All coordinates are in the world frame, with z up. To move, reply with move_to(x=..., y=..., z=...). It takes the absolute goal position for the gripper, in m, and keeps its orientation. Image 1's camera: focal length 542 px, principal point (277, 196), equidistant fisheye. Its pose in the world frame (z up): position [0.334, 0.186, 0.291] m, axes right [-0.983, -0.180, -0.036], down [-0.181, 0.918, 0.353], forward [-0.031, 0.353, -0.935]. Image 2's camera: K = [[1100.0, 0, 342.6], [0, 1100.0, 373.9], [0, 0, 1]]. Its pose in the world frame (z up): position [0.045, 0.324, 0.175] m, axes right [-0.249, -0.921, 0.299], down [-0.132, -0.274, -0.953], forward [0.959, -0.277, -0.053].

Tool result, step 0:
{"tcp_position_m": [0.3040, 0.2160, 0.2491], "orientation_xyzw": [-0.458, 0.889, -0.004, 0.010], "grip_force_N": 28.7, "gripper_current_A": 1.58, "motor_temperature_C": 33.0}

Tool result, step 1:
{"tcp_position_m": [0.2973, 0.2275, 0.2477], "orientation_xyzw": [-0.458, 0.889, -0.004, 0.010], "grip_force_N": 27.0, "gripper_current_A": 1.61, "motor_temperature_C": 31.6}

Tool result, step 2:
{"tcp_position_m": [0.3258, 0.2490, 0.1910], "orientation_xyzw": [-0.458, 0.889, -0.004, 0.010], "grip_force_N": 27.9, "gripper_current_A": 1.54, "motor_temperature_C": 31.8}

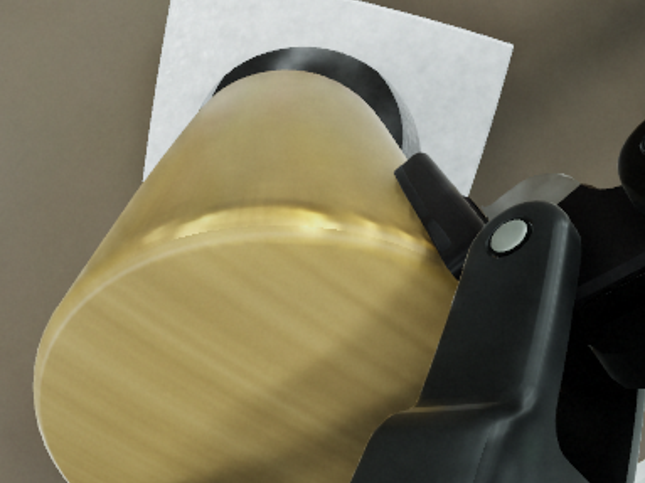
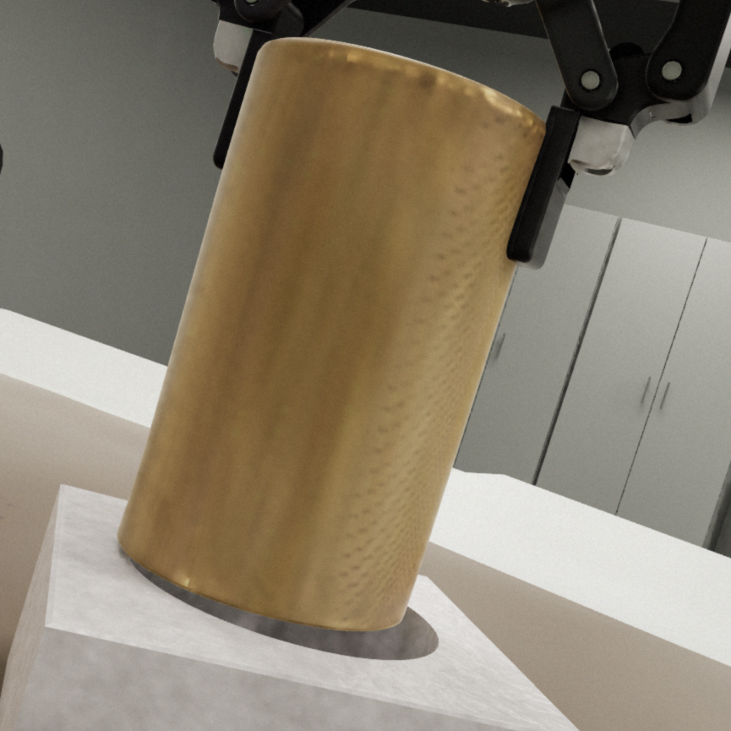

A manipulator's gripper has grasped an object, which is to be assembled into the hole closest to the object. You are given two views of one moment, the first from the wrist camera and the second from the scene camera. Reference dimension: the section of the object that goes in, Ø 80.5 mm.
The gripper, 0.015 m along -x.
move_to(x=0.3108, y=0.2490, z=0.1910)
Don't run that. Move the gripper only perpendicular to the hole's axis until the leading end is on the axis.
move_to(x=0.3203, y=0.2429, z=0.1910)
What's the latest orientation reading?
[-0.458, 0.889, -0.004, 0.010]
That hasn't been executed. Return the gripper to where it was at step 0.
move_to(x=0.3040, y=0.2160, z=0.2491)
